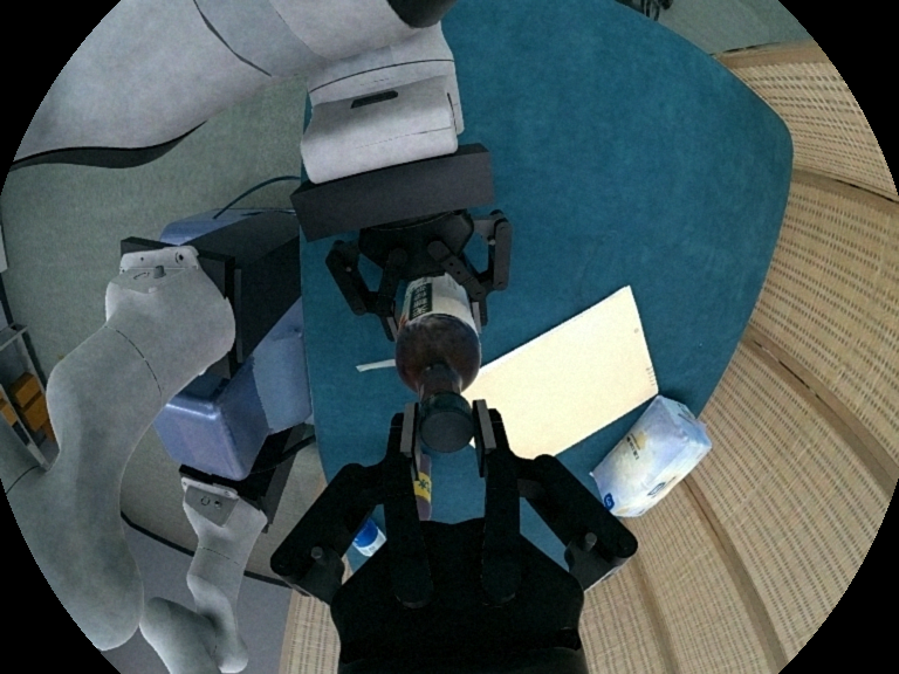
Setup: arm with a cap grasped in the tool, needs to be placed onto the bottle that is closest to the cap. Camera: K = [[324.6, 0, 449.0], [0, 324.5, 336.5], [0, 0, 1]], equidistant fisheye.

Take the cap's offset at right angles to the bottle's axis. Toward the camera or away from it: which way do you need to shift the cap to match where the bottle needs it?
Away
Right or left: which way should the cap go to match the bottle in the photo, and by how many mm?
Left, 3.3 mm
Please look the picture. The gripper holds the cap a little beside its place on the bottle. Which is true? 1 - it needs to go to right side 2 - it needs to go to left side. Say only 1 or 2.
2
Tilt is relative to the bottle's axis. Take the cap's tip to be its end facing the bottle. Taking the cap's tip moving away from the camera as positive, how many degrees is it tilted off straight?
10°
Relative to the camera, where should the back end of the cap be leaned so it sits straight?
Away from the camera
